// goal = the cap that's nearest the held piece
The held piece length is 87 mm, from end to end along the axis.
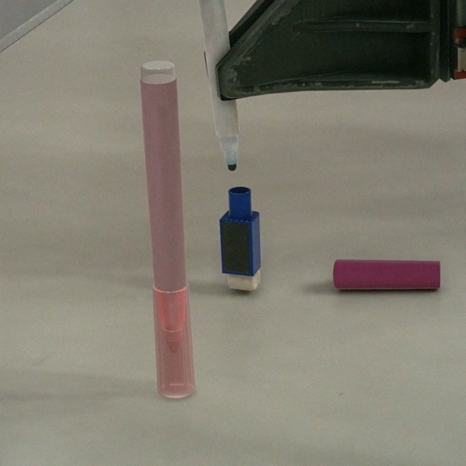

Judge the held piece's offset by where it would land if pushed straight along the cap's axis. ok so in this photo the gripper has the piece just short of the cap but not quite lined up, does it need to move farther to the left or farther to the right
farther to the right

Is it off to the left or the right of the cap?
left

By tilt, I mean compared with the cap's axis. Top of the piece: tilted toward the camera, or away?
Toward

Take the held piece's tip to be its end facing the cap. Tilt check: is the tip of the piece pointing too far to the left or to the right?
right
